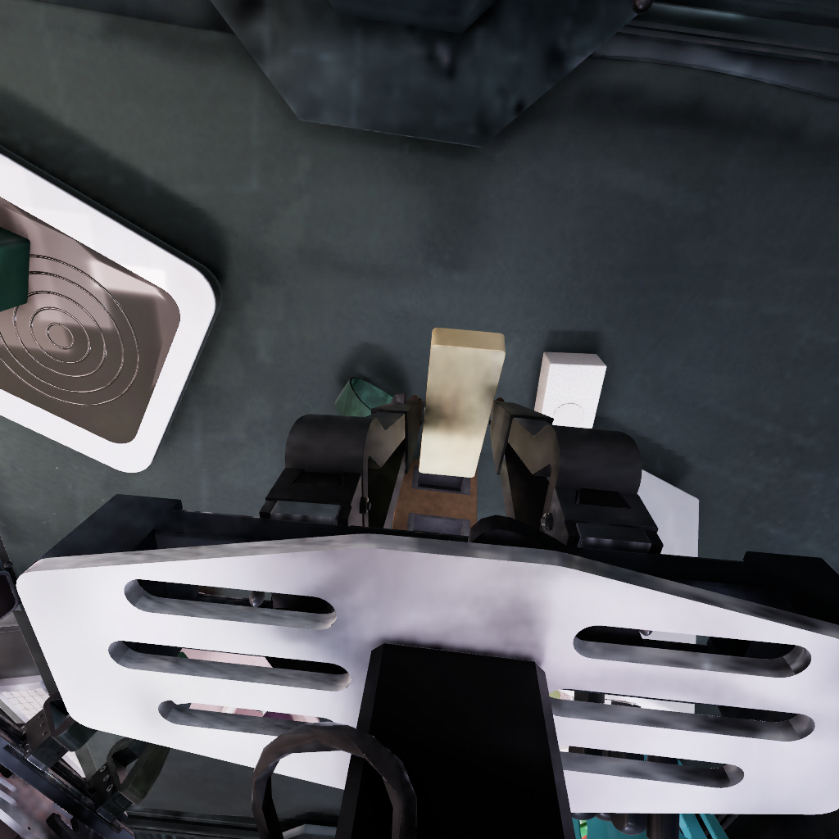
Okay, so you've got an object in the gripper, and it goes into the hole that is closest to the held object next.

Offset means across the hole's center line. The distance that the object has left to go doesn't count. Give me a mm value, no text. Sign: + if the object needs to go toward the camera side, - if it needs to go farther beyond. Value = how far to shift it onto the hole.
-8
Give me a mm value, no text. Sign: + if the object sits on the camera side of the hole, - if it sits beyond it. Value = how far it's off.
8
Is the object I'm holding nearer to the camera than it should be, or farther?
It's nearer than it should be.
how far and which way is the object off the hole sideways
3 mm left
